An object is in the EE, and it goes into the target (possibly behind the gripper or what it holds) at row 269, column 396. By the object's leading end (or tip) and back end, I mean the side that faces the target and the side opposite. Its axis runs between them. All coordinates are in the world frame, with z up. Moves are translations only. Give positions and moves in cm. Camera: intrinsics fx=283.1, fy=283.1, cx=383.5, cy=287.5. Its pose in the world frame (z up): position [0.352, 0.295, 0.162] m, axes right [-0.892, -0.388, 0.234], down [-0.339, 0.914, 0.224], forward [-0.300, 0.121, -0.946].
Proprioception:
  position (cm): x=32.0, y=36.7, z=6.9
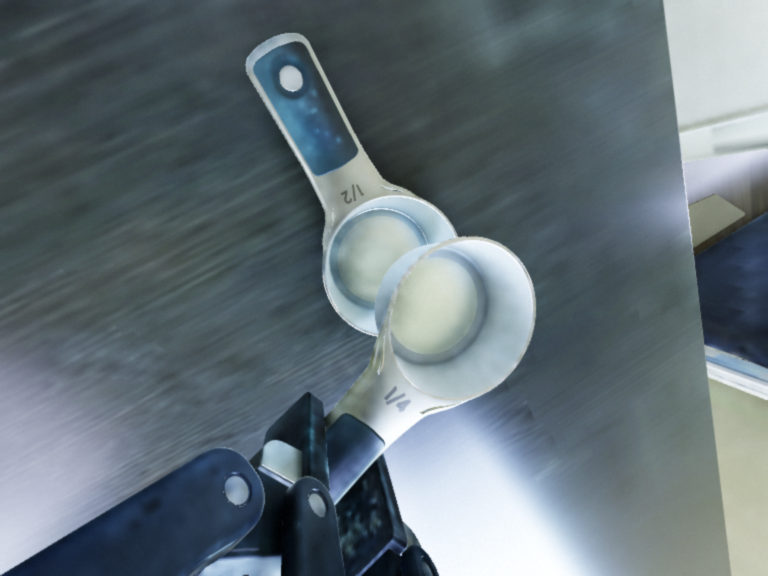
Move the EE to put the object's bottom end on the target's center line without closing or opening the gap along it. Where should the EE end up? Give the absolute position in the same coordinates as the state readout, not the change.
x=33.3, y=35.9, z=6.9
